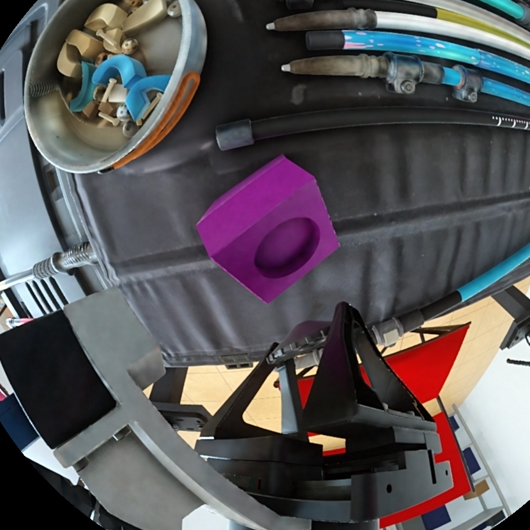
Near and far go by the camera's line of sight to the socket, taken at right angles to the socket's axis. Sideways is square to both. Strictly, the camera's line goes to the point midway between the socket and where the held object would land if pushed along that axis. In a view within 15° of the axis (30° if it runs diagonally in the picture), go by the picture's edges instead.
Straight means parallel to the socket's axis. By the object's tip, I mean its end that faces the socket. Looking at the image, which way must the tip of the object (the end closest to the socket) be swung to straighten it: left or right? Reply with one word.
left
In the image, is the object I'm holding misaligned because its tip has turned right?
Yes
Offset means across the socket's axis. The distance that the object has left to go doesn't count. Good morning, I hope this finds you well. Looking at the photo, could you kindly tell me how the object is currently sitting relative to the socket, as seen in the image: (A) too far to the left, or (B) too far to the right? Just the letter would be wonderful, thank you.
A
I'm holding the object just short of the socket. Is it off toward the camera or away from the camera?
It's off away from the camera.
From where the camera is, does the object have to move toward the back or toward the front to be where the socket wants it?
front
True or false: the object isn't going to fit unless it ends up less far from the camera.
True
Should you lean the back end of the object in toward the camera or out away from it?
toward
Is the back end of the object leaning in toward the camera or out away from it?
away
